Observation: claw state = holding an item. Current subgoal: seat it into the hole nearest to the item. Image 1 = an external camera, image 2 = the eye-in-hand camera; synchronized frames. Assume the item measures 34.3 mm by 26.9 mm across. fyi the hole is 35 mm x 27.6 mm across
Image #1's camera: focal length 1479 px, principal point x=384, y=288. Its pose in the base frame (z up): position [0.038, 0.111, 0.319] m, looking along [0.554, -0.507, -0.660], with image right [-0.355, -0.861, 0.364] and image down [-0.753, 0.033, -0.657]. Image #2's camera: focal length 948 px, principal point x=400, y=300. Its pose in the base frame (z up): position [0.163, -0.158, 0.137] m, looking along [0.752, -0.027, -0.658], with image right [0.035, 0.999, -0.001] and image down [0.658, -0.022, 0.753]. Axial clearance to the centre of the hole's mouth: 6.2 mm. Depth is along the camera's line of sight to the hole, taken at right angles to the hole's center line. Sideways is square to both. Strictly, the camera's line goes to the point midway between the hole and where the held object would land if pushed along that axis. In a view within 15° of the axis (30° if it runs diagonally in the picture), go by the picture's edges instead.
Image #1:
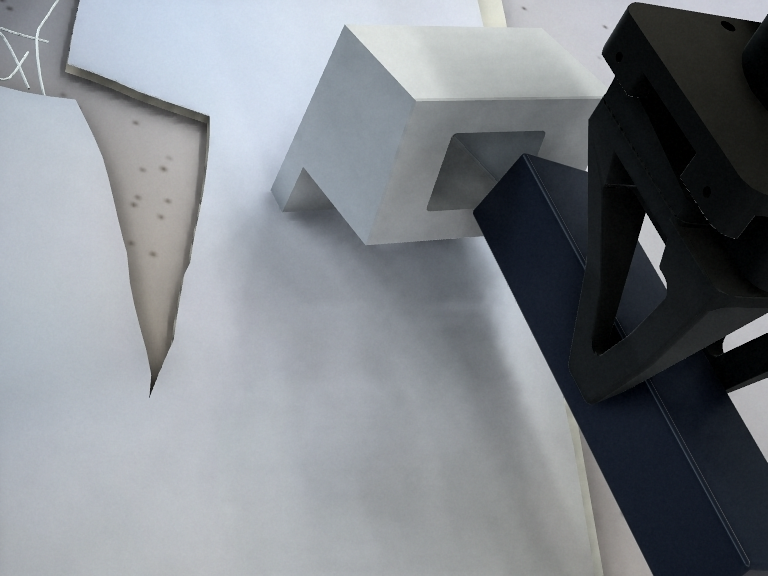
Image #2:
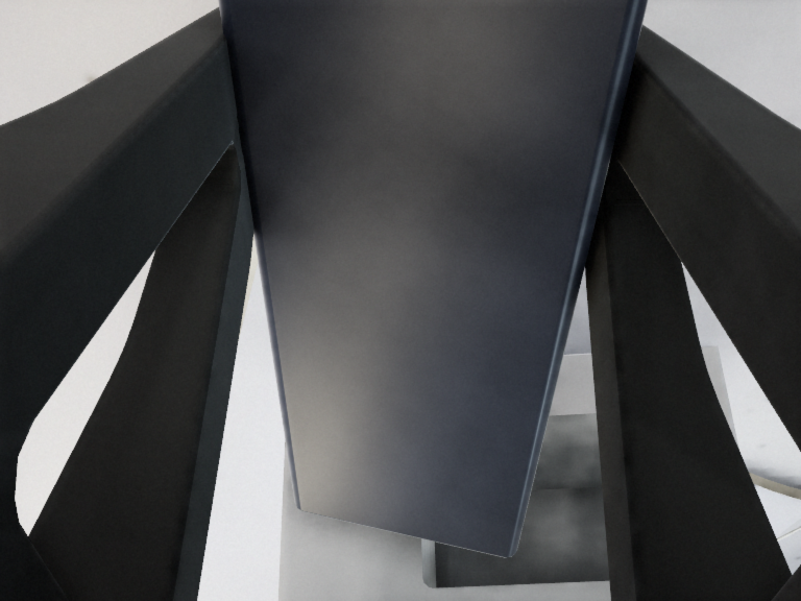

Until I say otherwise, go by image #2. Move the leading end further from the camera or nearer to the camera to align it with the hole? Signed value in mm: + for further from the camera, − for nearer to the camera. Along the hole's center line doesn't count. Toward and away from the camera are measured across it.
-4.8
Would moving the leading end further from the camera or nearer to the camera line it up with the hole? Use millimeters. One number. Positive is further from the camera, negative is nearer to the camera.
-4.8
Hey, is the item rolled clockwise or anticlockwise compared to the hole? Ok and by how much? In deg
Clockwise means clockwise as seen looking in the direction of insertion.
14° clockwise
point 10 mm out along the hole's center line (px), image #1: x=503, y=189
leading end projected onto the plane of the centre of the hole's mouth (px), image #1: x=525, y=181
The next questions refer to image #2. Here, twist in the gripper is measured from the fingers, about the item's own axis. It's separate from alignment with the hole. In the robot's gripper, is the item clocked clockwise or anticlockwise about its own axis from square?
clockwise
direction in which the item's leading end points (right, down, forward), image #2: [-0.01, 0.65, 0.76]
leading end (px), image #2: x=421, y=462
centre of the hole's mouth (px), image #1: x=486, y=170
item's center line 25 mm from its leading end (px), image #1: x=568, y=252
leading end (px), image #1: x=535, y=192
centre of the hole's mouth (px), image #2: x=528, y=496
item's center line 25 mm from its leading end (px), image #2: x=426, y=369
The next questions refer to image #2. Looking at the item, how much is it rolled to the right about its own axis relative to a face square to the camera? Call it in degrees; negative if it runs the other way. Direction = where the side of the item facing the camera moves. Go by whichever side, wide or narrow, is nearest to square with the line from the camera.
-10
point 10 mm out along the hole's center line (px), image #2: x=529, y=476
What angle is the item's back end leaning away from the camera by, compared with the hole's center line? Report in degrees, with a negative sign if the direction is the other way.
+11
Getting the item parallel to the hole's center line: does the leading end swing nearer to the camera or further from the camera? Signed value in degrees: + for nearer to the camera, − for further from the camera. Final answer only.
-11
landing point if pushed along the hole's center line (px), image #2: x=424, y=474
